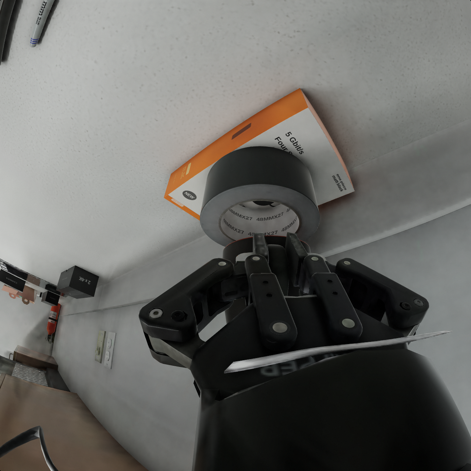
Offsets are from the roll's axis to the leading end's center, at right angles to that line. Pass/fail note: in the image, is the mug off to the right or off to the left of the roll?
Off to the right
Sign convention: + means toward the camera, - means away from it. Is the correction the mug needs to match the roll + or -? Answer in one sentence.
The correction is +.
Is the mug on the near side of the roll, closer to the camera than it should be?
No
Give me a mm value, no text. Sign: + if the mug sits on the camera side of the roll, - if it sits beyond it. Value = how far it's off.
-20
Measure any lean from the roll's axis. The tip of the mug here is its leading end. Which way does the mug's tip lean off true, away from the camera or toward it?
Toward
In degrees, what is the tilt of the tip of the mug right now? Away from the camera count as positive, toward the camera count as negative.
-7°
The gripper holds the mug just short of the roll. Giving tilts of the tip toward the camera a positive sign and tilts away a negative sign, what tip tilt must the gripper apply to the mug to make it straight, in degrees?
-7°
